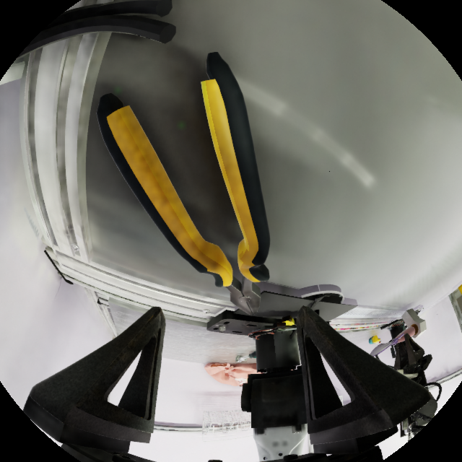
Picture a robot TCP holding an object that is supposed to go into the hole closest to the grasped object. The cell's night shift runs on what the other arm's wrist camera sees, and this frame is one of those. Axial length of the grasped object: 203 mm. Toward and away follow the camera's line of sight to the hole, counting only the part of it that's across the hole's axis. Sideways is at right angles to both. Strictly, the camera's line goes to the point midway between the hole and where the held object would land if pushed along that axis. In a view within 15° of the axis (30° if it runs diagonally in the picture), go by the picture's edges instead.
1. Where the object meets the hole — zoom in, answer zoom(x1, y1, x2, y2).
zoom(362, 270, 462, 370)
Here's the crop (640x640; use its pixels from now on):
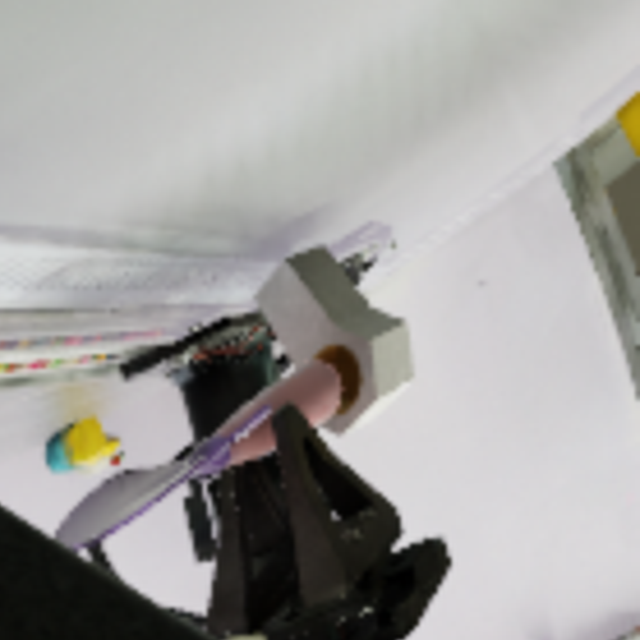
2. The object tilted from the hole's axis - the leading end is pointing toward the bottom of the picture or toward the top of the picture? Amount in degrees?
6.2 degrees up
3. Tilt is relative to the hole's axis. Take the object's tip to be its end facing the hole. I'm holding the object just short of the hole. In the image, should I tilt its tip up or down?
Down
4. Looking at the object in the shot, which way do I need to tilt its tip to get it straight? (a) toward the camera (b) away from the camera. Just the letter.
a
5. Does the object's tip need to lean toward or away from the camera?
It needs to lean toward the camera.
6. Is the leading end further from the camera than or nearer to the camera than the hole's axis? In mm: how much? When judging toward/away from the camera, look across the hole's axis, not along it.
Can't tell exactly from this view: probably between 5.0 mm nearer and 6.0 mm further. A closer look or another angle would help.
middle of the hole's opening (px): [334, 380]
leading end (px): [316, 389]
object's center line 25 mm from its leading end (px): [295, 406]
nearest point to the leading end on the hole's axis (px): [316, 389]
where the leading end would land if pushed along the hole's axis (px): [334, 380]
